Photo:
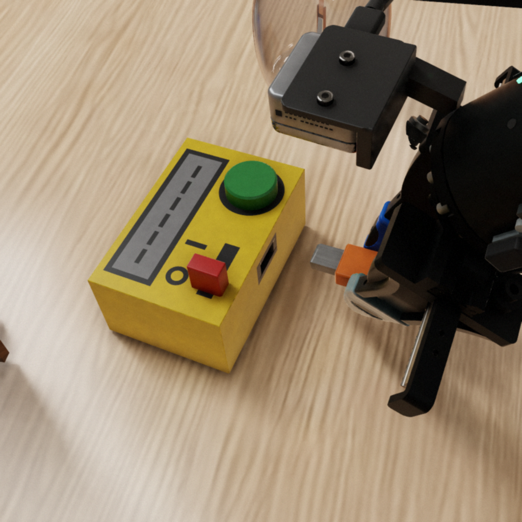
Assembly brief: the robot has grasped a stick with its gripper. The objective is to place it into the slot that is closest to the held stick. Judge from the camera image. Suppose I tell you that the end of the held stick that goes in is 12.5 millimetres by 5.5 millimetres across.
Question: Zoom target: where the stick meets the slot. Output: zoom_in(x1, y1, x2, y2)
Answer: zoom_in(250, 160, 410, 320)
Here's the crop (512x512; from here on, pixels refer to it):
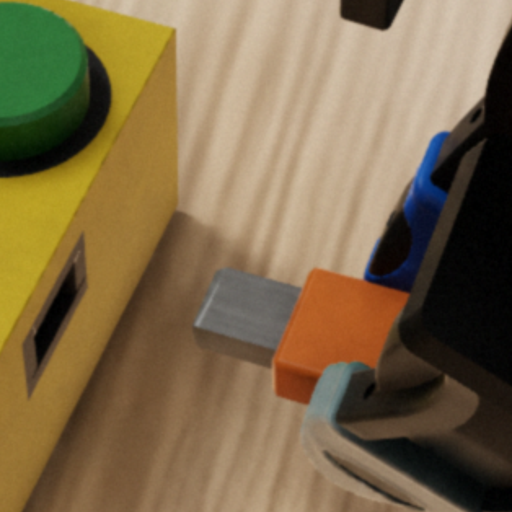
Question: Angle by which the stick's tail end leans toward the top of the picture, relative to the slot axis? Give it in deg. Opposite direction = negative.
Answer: 1
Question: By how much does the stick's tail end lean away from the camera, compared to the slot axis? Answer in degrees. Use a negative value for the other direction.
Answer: 0
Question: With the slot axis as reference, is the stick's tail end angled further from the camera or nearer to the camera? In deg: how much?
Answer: 0°
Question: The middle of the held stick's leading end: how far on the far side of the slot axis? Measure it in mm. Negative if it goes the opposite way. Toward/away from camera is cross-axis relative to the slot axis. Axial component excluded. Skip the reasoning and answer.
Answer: 1
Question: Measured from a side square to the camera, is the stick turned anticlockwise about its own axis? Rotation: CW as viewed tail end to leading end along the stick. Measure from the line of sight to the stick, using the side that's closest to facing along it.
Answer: no
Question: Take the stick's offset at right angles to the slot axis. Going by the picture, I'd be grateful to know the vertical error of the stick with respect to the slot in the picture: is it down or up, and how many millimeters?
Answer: Up, 8 mm
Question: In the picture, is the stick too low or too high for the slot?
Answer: It's too high in the picture.
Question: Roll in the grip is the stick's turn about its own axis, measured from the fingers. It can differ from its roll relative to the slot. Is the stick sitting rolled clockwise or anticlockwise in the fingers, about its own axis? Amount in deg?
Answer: clockwise, 1°
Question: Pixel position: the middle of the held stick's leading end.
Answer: [204, 304]
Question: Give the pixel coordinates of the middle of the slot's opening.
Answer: [55, 315]
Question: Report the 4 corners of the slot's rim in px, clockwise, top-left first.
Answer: [72, 265], [75, 295], [38, 364], [35, 335]
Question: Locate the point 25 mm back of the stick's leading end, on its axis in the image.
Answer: [359, 348]
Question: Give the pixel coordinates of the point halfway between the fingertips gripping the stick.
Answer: [370, 391]
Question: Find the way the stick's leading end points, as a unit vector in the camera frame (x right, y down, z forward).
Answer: [-0.92, -0.27, 0.29]
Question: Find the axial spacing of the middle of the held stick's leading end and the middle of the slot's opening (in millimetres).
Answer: 22 mm
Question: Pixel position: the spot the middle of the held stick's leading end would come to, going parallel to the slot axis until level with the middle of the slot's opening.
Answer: [73, 265]
